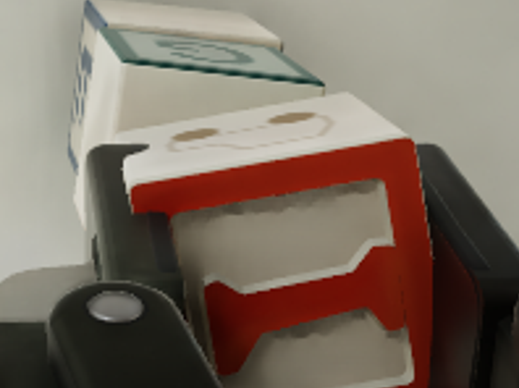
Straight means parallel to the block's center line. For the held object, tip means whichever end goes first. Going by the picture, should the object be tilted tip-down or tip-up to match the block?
tip-up

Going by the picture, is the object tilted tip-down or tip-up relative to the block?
tip-down

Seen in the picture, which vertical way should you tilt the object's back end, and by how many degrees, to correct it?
Down, 3°

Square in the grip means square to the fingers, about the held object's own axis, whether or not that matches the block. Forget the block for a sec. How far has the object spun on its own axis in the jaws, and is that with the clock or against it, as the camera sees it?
10 degrees against the clock

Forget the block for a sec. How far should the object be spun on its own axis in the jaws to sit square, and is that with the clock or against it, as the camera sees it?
10 degrees with the clock

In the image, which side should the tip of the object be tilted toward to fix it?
Left

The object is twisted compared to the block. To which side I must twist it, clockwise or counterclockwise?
Clockwise

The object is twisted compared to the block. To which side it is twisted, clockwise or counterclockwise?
Counterclockwise
